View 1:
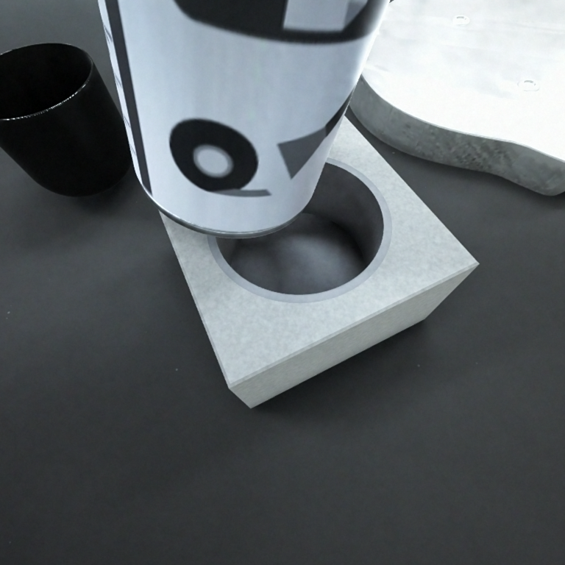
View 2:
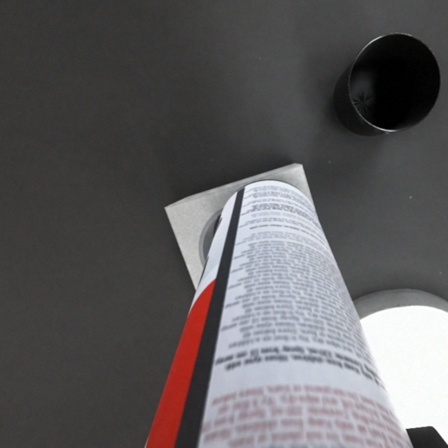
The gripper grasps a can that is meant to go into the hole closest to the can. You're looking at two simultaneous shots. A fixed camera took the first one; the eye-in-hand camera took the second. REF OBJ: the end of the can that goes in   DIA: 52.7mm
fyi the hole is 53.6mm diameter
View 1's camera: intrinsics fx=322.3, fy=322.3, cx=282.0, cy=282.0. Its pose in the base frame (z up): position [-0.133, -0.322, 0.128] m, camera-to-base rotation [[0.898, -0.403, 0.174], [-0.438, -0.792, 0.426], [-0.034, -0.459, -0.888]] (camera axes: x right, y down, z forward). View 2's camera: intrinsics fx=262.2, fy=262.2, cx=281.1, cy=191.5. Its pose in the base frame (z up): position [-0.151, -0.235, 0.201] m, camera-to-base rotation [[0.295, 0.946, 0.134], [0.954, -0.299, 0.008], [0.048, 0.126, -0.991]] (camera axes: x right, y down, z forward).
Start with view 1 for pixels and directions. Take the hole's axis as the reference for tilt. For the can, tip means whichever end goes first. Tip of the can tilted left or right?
Left
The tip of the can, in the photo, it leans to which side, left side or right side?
left
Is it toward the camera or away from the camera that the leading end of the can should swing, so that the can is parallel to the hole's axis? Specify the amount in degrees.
away, 2°
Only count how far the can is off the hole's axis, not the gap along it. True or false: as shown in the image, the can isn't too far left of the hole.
False
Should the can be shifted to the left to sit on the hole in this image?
No
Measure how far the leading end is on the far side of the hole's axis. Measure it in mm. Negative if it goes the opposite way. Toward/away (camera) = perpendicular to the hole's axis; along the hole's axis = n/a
12.5
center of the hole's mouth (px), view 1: (298, 218)
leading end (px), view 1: (229, 172)
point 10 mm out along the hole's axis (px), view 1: (298, 197)
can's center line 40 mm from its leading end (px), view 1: (243, 17)
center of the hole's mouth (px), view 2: (247, 249)
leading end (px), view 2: (268, 222)
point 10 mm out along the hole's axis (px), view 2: (245, 254)
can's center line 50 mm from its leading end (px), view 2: (271, 283)
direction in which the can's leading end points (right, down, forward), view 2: [-0.06, -0.37, 0.93]
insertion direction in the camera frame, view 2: [-0.05, -0.13, 0.99]
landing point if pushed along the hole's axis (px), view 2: (268, 217)
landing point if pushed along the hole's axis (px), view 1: (234, 196)
